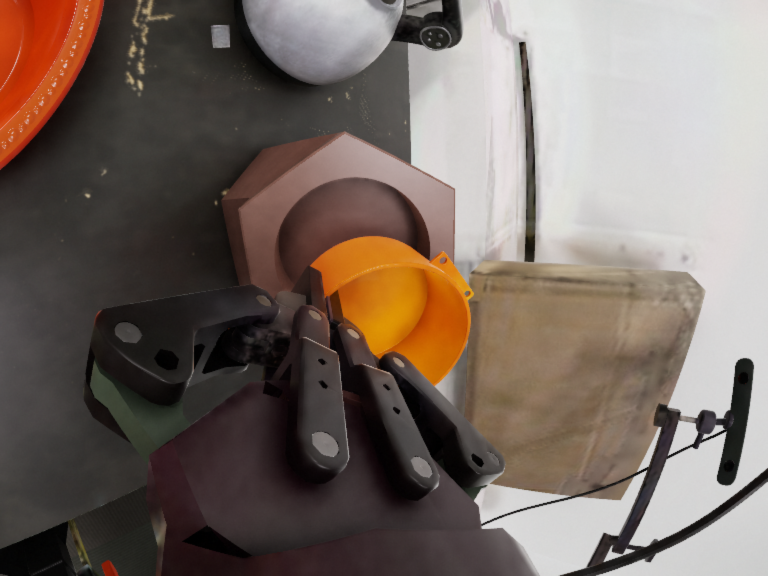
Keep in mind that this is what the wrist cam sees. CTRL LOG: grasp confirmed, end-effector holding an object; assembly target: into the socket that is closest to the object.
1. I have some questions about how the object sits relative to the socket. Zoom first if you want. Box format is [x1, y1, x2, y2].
[180, 80, 580, 480]
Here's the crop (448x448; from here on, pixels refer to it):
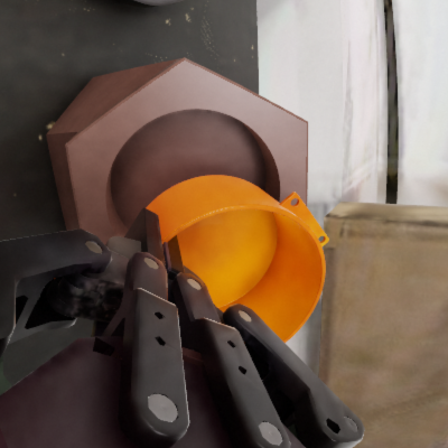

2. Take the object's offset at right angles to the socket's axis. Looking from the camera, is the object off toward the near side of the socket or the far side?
Far side

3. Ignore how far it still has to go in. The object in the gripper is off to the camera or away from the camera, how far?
Away from the camera, 24.0 mm.

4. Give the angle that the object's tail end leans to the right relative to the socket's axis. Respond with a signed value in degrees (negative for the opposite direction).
6

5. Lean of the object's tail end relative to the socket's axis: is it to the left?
no

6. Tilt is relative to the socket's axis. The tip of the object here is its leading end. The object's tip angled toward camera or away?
toward

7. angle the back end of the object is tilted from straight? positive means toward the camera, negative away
-7°

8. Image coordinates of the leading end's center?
[206, 248]

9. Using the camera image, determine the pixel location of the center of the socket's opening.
[194, 198]

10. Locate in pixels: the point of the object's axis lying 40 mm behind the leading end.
[231, 296]

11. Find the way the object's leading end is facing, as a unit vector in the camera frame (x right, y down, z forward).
[-0.31, -0.46, 0.83]

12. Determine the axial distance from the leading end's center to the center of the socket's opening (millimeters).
7.7 mm

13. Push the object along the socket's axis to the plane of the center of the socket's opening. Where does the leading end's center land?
[203, 242]

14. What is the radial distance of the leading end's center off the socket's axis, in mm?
24.2 mm
